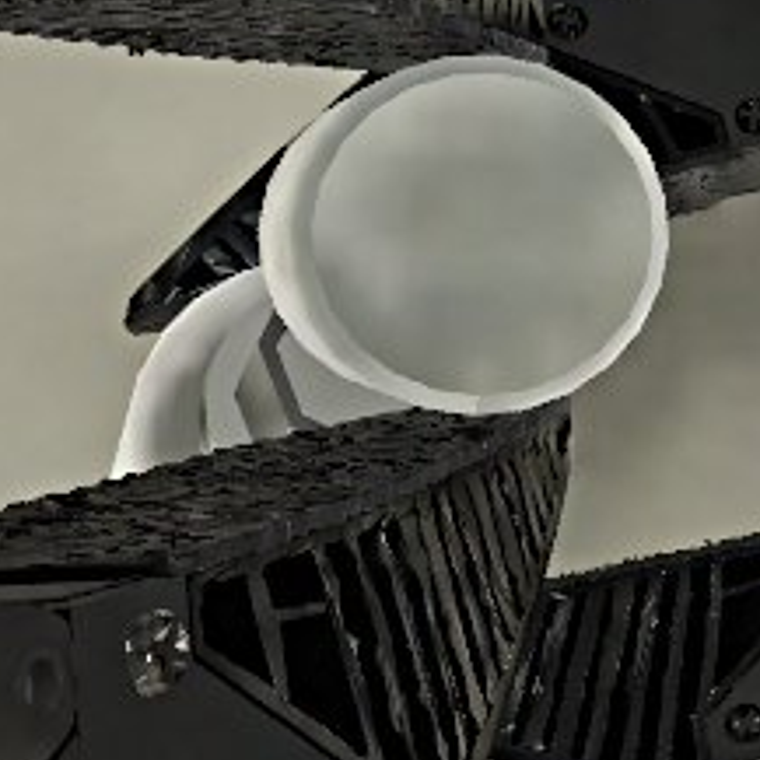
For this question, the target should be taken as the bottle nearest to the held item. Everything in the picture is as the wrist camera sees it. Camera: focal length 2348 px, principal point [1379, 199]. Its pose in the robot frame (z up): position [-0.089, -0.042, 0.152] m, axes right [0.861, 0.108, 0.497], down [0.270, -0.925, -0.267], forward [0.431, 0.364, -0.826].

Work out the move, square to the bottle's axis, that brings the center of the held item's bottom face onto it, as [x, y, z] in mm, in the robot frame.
[0.8, -2.8, 0.0]
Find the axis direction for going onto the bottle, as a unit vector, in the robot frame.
[0.00, 0.00, -1.00]
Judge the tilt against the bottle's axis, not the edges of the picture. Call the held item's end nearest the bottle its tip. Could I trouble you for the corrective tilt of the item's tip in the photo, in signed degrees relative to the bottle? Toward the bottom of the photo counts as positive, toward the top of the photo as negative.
+14°
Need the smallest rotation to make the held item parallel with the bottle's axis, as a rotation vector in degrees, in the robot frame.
[-14, -3, 0]
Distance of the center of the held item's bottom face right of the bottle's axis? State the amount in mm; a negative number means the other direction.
0
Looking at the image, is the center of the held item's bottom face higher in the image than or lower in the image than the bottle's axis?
higher
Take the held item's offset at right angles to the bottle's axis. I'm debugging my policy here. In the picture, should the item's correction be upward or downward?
Downward
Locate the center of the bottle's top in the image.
[385, 347]
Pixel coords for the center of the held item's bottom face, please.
[435, 237]
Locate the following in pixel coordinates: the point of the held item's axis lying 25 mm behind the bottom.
[485, 234]
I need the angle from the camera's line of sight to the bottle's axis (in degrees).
15°
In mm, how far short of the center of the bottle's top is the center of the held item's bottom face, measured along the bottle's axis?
Hard to tell when looking along the axis: roughly 15 to 40 mm. A look from the side would settle it.
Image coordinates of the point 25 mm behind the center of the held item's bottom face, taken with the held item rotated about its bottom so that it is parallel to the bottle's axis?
[490, 153]
